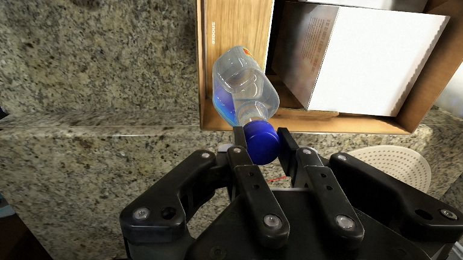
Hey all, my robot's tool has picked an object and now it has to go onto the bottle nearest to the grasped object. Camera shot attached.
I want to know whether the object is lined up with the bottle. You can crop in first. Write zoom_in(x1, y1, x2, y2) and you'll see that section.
zoom_in(190, 90, 290, 190)
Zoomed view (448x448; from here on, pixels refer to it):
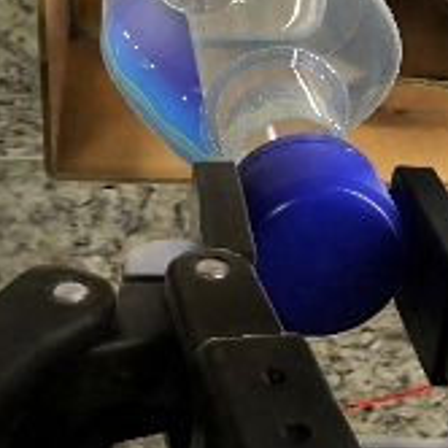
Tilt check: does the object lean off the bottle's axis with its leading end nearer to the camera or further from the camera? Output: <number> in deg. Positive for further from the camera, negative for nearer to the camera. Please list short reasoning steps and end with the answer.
Leading end at (301, 209)
20 mm back along its center line: (320, 261)
If it were straight, that would be at (323, 276)
The difference has a component of 14.7 px nearer to the camera
At about 4.64 px/mm, that's 14.7 / 4.64 = 3.2 mm
Its tail end leans asin(3.2 / 20) = 9° that way, so its leading end points further from the camera
Answer: 9
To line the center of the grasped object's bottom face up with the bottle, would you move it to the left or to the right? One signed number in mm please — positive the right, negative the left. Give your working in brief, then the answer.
Leading end at (301, 209), bottle at (290, 167)
Gap along the axis ≈ 14.3 mm
Pushed straight on, it lands at (288, 168)
Its miss has a component of 2.2 px to the left
Scale that way ≈ 5.1 px/mm
Offset = 2.2 / 5.1 = 0.4 mm
Answer: 0.4
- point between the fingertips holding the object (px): (306, 210)
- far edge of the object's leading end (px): (323, 276)
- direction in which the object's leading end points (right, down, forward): [-0.04, -0.40, 0.91]
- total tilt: 9°
